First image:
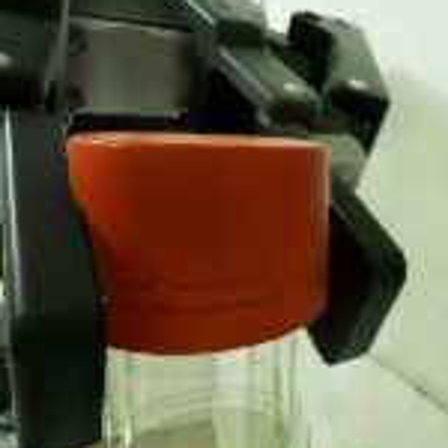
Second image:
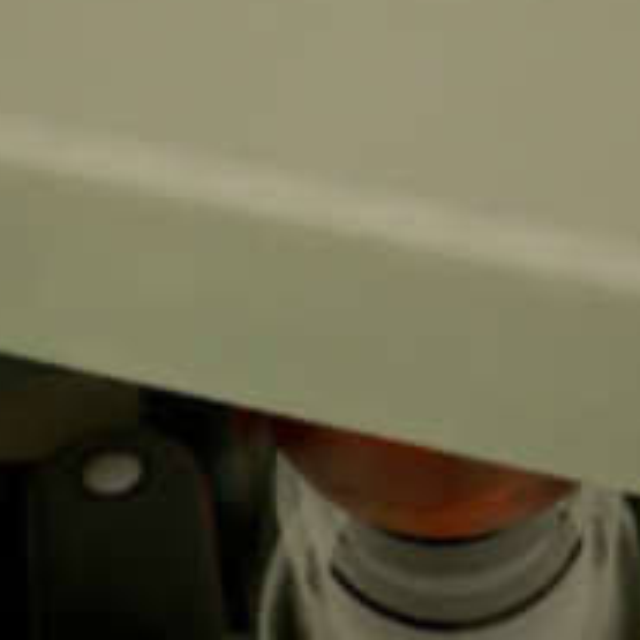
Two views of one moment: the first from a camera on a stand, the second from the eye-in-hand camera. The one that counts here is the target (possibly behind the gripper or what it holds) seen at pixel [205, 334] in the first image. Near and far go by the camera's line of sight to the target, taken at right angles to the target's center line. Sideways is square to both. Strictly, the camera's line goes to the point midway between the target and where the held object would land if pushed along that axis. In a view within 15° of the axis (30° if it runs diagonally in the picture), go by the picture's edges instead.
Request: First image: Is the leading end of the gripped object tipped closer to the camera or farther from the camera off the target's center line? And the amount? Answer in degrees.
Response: Farther, 2 degrees
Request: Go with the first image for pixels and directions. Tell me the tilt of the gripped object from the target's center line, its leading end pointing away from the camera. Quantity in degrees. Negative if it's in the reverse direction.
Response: 2
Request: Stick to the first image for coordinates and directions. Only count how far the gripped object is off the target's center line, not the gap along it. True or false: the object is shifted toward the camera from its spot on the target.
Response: True
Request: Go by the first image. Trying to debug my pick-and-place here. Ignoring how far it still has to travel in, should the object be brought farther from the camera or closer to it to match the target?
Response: Farther
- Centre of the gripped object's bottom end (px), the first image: (211, 301)
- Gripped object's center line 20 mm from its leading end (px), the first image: (210, 157)
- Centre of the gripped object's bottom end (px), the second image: (443, 351)
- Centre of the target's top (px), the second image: (441, 422)
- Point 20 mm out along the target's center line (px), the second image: (433, 344)
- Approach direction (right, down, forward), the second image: [0.07, 0.46, 0.89]
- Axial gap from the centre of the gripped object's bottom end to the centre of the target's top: 6.4 mm
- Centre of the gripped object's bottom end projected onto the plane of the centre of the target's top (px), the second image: (445, 375)
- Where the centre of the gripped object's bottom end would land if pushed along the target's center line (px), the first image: (212, 345)
